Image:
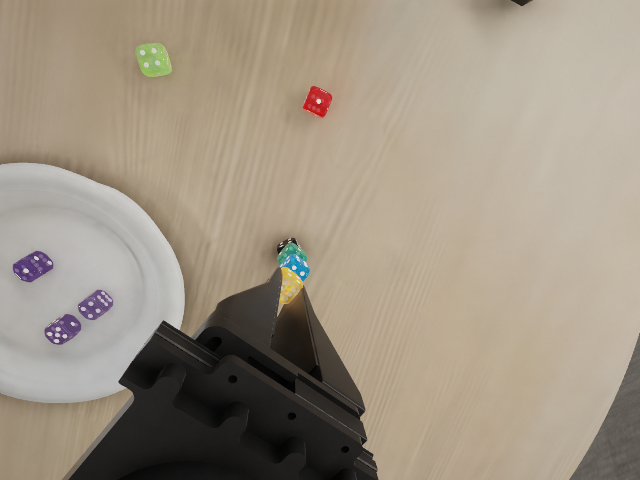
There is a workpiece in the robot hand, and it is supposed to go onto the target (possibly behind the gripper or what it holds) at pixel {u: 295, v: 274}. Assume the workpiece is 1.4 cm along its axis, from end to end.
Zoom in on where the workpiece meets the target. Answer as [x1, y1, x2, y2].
[230, 220, 330, 320]
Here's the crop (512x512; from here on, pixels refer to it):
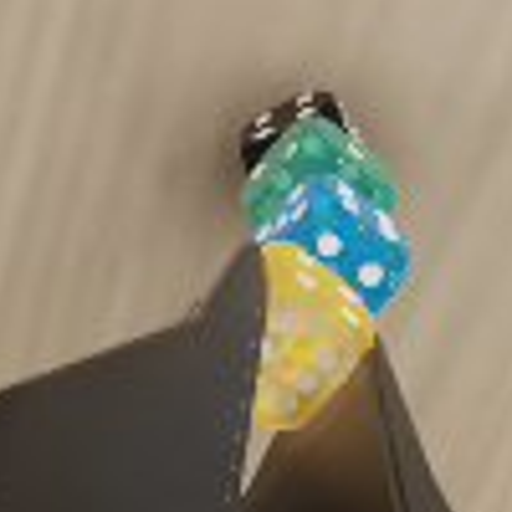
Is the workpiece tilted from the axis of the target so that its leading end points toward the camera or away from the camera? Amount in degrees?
Away, 1 degree
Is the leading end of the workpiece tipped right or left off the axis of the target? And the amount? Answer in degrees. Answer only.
Right, 2 degrees
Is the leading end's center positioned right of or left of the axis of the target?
Left
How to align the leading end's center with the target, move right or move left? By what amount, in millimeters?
Right, 5.9 mm
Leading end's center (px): [282, 309]
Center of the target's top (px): [332, 279]
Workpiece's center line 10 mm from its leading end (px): [282, 347]
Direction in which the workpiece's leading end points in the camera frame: [-0.09, -0.27, 0.96]
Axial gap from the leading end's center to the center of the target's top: 8.0 mm
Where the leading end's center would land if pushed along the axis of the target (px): [279, 282]
